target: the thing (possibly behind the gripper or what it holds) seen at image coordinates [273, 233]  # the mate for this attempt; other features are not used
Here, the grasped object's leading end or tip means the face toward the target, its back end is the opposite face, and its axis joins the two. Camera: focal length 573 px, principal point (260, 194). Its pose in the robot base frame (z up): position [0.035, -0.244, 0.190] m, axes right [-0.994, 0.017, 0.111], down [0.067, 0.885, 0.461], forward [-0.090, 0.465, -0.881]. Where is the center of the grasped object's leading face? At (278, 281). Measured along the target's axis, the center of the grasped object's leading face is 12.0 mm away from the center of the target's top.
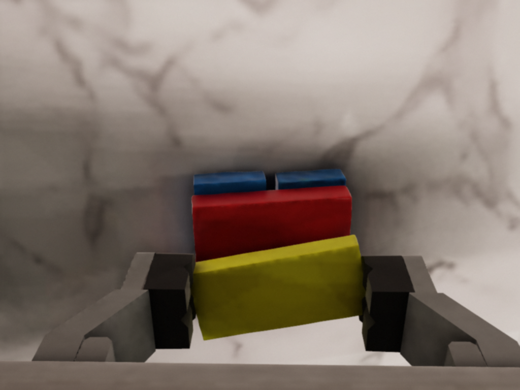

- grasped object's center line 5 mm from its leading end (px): (278, 291)
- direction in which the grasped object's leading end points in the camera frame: [0.02, -0.33, 0.94]
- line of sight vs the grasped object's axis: 28°
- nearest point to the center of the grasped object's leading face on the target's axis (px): (279, 257)
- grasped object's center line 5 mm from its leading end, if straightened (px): (281, 293)
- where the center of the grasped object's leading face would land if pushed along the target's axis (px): (272, 256)

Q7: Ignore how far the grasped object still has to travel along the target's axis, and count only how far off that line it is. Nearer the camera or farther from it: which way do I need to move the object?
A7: Nearer the camera.

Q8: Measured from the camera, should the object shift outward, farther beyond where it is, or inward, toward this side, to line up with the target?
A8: Inward

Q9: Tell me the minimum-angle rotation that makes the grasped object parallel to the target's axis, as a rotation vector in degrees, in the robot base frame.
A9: [-9, -8, 0]

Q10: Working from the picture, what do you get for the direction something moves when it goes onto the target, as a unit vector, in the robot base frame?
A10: [0.00, 0.00, -1.00]

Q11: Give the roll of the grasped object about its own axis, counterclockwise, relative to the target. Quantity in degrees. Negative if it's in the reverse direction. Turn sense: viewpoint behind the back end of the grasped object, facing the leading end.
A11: 10

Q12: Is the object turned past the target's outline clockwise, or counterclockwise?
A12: counterclockwise

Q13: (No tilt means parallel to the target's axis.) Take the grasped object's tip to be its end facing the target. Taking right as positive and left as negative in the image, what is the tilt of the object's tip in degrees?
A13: 6°

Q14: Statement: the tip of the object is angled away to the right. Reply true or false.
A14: true

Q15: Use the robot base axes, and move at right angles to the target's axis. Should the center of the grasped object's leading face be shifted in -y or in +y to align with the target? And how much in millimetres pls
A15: 7.4 mm -y

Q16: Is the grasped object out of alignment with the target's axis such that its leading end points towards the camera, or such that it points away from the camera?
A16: away

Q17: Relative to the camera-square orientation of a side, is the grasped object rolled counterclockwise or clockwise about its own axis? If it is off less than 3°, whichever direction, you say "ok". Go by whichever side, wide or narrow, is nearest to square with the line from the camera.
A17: counterclockwise

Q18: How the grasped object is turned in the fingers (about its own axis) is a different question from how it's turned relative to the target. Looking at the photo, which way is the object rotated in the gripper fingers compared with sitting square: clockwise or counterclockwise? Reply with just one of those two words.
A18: counterclockwise

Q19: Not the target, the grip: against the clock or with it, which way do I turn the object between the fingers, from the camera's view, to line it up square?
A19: with
